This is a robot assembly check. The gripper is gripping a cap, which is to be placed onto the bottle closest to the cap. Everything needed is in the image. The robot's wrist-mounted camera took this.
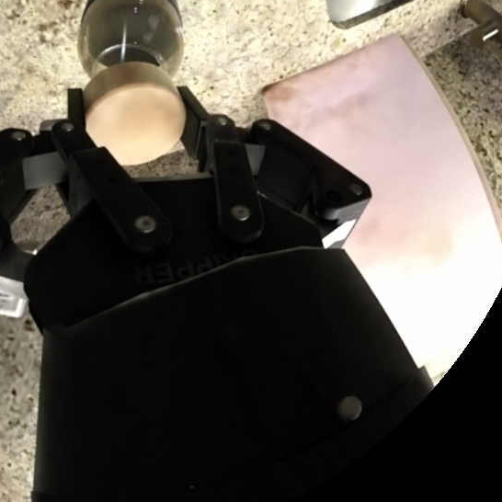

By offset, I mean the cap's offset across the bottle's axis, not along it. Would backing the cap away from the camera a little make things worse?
Yes
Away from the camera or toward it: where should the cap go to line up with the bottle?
Toward it
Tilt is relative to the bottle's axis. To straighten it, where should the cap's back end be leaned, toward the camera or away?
It should be leaned away from the camera.
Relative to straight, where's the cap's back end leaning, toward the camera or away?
It's leaning toward the camera.
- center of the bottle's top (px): (128, 76)
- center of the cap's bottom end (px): (128, 102)
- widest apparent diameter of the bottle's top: 74 px
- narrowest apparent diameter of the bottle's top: 60 px
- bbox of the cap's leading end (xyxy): [79, 59, 175, 138]
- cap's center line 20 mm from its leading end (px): (135, 128)
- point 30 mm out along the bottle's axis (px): (126, 112)
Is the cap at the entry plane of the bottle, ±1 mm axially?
no
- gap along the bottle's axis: 19.2 mm
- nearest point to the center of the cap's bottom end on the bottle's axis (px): (127, 98)
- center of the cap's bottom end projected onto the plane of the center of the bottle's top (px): (129, 80)
